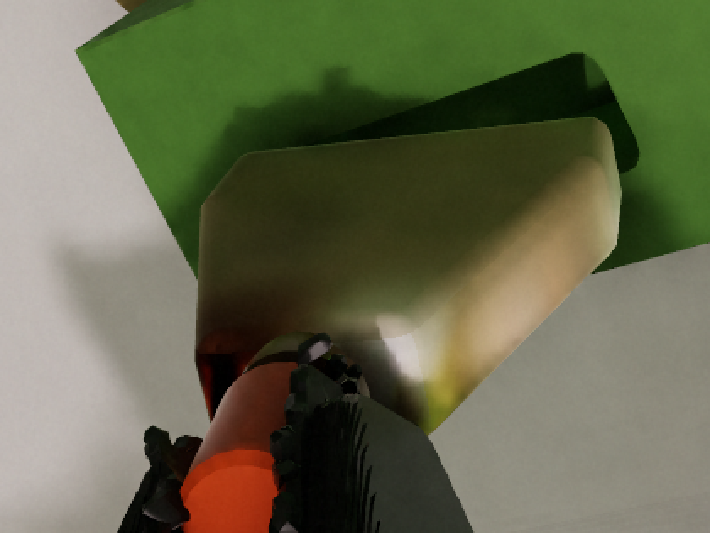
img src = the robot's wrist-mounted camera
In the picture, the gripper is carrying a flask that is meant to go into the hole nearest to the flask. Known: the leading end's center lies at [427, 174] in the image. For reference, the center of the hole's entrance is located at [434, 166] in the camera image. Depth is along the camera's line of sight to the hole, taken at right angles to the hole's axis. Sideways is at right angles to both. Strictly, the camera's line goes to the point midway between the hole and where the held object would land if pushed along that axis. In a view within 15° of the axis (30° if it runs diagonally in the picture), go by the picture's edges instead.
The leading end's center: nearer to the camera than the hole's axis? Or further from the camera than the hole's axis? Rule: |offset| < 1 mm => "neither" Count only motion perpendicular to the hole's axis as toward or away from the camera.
neither
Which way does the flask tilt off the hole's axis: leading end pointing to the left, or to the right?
Left
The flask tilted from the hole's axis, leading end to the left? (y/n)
Yes
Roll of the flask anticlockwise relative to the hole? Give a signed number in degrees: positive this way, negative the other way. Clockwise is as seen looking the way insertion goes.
-15
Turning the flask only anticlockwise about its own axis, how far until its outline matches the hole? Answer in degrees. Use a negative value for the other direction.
15
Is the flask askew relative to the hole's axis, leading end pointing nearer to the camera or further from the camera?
Further
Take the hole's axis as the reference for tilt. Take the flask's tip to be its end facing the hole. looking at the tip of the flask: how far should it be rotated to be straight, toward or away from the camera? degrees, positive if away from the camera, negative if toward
-8°
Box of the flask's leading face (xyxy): [239, 109, 625, 233]
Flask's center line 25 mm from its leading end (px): [364, 285]
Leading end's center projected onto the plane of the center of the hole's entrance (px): [436, 161]
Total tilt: 8°
